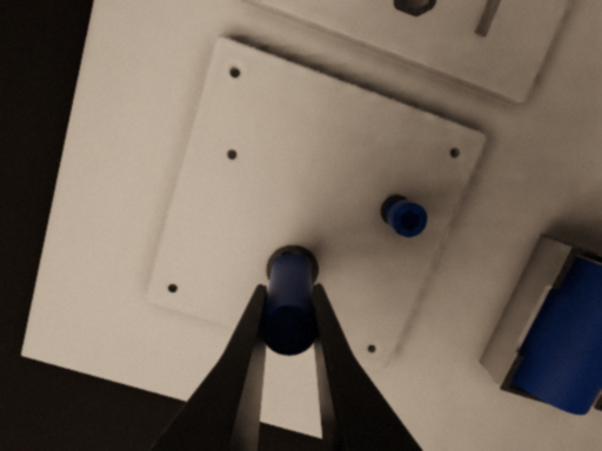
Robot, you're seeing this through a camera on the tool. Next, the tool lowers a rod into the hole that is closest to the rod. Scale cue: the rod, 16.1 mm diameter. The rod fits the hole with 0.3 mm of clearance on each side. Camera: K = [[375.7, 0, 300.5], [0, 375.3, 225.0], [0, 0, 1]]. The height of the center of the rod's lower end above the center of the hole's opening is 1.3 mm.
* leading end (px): [291, 271]
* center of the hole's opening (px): [292, 270]
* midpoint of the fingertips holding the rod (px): [287, 289]
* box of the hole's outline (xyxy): [272, 250, 312, 289]
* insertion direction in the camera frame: [-0.02, -0.22, 0.98]
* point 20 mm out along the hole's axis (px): [292, 288]
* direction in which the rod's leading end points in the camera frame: [-0.01, -0.23, 0.97]
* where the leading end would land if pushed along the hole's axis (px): [291, 270]
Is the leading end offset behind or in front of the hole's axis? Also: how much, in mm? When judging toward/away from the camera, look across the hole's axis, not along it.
in front, 0.1 mm
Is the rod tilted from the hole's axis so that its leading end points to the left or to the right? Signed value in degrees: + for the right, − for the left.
0
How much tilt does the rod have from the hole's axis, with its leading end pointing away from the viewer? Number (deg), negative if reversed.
-1
